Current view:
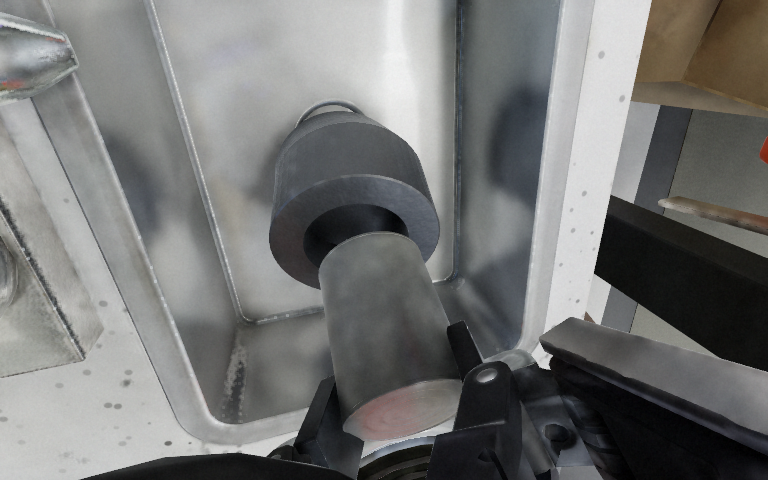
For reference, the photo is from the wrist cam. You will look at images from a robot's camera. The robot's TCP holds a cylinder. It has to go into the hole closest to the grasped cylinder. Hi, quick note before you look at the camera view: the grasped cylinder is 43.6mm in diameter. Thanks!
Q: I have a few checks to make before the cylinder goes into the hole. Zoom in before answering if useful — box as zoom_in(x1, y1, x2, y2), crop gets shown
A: zoom_in(240, 60, 630, 450)
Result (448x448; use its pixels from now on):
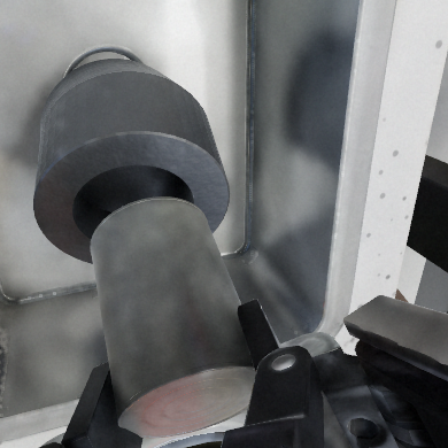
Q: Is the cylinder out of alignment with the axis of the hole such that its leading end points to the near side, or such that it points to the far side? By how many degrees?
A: 0°
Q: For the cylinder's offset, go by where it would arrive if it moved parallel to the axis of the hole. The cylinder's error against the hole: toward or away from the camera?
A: Away
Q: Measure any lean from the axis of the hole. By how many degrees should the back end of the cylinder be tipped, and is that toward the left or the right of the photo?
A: 7°, toward the left.
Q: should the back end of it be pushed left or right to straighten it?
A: left
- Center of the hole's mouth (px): x=134, y=211
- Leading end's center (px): x=150, y=239
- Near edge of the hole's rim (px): x=128, y=165
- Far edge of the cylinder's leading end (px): x=153, y=274
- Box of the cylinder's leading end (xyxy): [89, 196, 207, 276]
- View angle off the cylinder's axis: 51°
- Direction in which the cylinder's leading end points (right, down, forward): [-0.24, -0.70, 0.68]
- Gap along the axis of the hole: 13.3 mm
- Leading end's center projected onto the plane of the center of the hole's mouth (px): x=146, y=213
